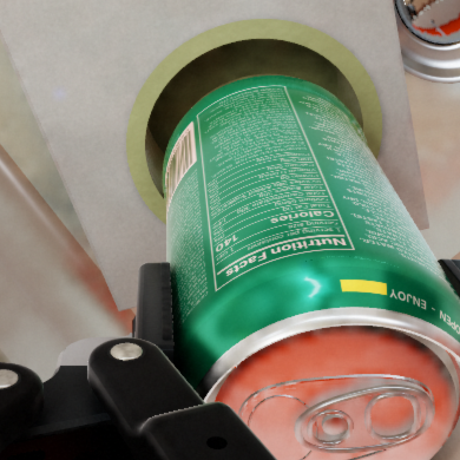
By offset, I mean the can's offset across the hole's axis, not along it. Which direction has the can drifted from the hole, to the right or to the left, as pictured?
It has drifted to the right.
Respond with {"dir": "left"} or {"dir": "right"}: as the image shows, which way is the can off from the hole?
{"dir": "right"}
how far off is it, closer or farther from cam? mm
farther, 4 mm
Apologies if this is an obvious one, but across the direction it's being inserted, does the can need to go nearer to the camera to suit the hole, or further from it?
nearer
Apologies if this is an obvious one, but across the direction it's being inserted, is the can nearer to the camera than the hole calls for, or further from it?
further
